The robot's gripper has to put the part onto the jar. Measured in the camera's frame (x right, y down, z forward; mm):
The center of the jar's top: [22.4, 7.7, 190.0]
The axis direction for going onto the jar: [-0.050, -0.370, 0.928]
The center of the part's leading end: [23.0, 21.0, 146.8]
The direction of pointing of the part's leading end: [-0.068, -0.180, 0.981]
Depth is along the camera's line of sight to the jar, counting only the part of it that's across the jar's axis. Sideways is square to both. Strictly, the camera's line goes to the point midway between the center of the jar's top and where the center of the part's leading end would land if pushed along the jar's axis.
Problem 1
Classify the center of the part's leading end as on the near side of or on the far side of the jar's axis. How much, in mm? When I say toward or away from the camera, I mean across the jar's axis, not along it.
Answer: near side, 4 mm

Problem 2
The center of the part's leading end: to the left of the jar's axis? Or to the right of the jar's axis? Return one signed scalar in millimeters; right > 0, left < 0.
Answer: 0

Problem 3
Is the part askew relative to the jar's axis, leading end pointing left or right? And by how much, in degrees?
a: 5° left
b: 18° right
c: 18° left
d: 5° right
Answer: a

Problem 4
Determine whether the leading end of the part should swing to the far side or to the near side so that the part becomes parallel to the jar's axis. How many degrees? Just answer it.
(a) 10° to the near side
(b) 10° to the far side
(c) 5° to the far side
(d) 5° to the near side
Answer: a
